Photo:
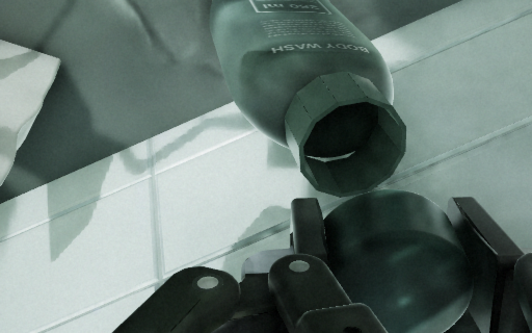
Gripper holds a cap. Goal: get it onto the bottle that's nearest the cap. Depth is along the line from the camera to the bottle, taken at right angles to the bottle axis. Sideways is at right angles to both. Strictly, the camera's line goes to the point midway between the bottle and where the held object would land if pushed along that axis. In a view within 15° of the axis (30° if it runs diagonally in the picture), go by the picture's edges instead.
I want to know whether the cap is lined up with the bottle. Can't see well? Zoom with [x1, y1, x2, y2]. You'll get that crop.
[220, 0, 520, 300]
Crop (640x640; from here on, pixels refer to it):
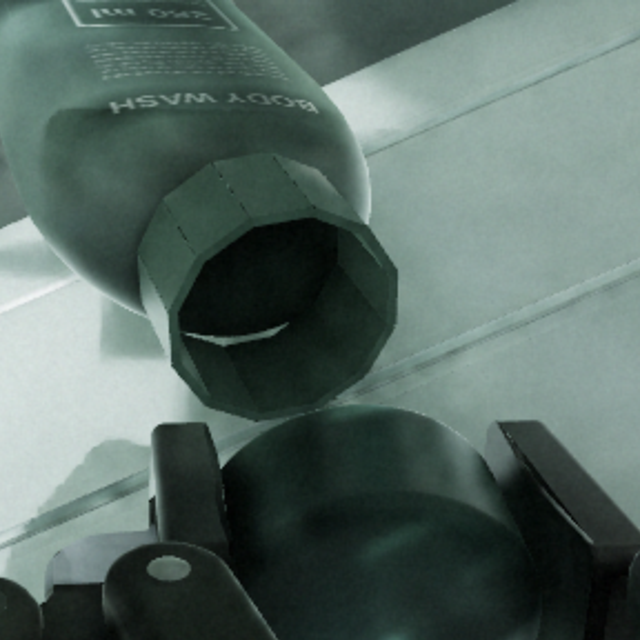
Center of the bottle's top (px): (284, 318)
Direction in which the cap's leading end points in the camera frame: [-0.01, -0.46, 0.89]
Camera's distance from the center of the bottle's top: 17.5 cm
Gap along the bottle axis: 0.0217 m
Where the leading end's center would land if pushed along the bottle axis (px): (292, 425)
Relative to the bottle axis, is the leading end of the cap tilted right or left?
Right
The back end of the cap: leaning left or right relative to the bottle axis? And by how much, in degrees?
Left, 7.6°
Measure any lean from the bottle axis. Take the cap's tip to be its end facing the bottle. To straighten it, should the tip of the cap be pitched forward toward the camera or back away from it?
The tip should be pitched forward toward the camera.
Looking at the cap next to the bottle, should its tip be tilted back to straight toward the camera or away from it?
Its tip should be tilted back toward the camera.
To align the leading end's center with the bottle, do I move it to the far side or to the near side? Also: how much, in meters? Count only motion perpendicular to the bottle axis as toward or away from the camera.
Near side, 0.0165 m
